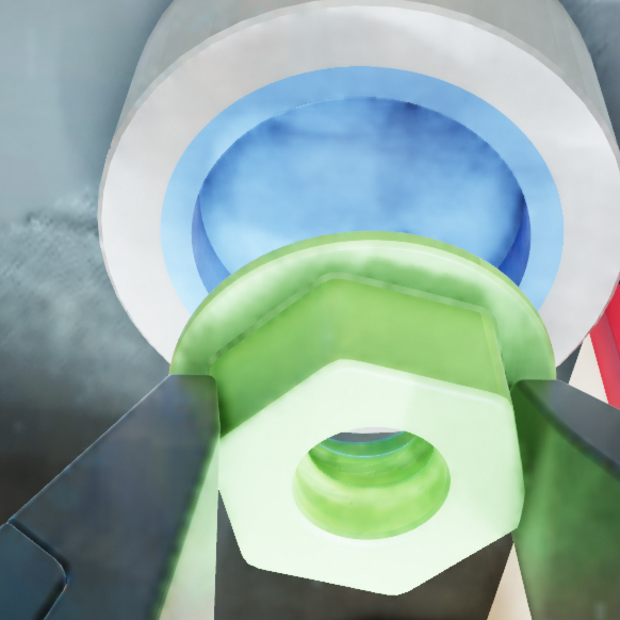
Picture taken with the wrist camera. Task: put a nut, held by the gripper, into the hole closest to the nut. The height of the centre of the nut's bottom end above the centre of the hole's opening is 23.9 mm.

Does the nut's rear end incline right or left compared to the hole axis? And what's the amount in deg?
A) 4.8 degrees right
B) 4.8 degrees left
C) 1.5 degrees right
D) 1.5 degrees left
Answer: A
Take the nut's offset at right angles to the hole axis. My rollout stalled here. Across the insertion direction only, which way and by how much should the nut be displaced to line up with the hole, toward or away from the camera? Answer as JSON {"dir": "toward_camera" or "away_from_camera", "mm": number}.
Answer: {"dir": "away_from_camera", "mm": 1.7}
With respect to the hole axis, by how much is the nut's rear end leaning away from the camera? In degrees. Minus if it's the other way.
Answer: -1.0
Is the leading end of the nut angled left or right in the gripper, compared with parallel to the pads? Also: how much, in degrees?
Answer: right, 2.0 degrees
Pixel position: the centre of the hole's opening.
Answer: [358, 245]
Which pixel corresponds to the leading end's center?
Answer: [359, 385]
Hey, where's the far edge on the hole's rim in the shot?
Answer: [357, 372]
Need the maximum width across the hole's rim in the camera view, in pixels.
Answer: 339 px
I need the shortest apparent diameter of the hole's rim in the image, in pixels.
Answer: 274 px
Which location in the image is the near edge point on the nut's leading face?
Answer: [362, 226]
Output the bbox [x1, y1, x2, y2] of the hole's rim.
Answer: [191, 97, 530, 371]
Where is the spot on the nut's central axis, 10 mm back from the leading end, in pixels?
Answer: [368, 464]
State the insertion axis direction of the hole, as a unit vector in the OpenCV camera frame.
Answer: [0.08, -0.58, 0.81]
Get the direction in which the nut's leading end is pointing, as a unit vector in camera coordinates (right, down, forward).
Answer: [0.00, -0.56, 0.83]
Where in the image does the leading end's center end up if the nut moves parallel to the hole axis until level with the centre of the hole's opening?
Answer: [362, 232]
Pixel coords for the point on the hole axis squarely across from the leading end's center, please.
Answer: [356, 398]
